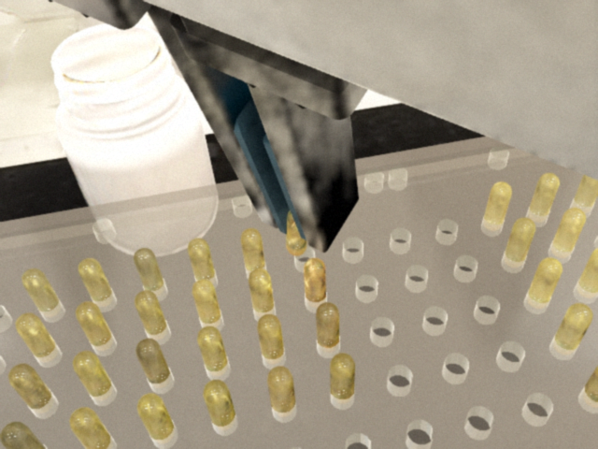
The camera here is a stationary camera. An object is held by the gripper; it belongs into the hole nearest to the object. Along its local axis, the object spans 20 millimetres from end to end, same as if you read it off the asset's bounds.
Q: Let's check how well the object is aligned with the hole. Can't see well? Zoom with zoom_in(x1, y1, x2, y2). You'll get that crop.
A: zoom_in(250, 200, 350, 300)
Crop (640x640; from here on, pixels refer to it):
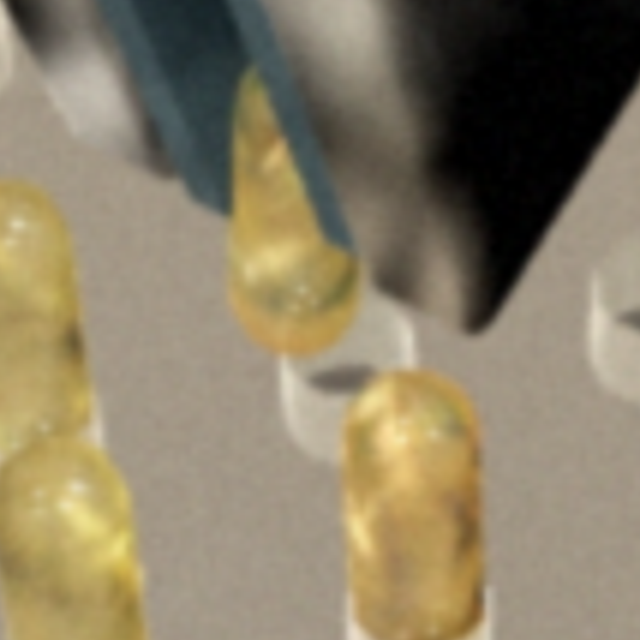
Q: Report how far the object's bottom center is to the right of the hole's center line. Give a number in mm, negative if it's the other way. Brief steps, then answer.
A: Bottom at (295, 331), hole at (346, 343)
Gap along the axis ≈ 5.4 mm
Pushed straight in, it lands at (301, 404)
Its miss has a component of 49.8 px to the left
Scale that way ≈ 21.0 px/mm
Offset = 49.8 / 21.0 = 2.4 mm
Final answer: -2.4
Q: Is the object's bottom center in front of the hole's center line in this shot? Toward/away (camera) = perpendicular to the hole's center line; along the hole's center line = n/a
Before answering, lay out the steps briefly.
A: Bottom at (295, 331), hole at (346, 343)
Gap along the axis ≈ 5.4 mm
Pushed straight in, it lands at (301, 404)
Its miss has a component of 58.2 px toward the viewer
Scale that way ≈ 16.19 px/mm
Offset = 58.2 / 16.19 = 3.6 mm
Final answer: yes
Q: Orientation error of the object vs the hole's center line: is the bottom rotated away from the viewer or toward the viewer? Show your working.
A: If it were straight, the object would be seen about 40° from end-on
It's seen about 37° from end-on
Its back end leans 40 - 37 = 3° toward the viewer, so its bottom points away from the viewer
Final answer: away
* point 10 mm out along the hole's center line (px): (337, 203)
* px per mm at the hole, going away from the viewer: 16.0
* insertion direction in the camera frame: [0.05, 0.68, 0.73]
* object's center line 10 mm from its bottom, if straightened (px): (283, 185)
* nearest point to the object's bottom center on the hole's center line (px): (341, 269)
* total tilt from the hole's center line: 5 deg
